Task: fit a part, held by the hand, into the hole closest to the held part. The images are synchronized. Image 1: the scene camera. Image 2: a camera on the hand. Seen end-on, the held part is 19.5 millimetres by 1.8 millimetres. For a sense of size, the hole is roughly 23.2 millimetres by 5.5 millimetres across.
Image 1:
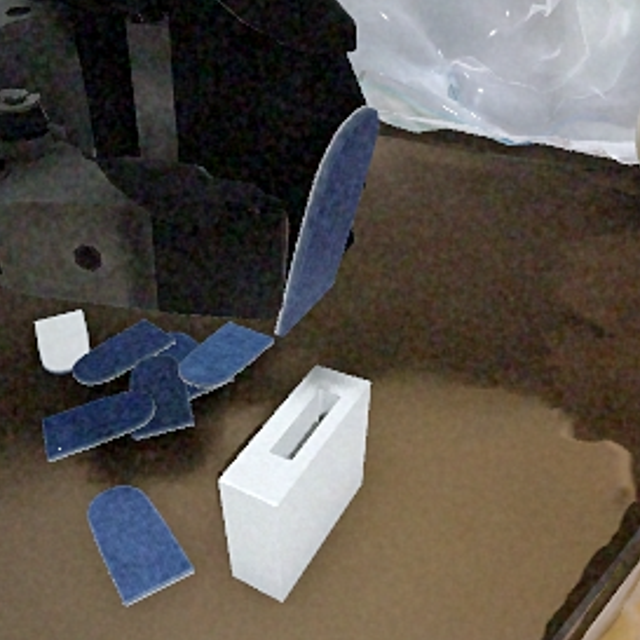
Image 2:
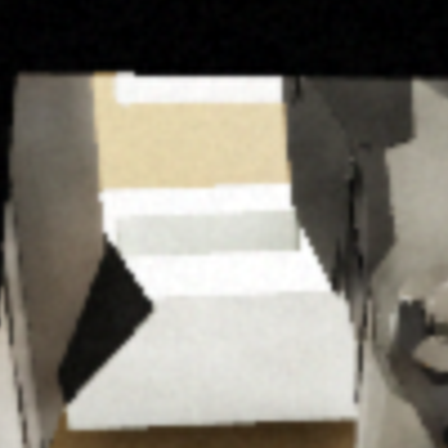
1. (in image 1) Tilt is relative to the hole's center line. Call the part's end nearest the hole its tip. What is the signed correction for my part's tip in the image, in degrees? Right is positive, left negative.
12°
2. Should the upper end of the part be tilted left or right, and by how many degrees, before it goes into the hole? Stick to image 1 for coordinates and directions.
Left, 12 degrees
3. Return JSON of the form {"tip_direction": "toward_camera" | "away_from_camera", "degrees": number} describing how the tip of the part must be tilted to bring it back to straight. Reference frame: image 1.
{"tip_direction": "toward_camera", "degrees": 8}
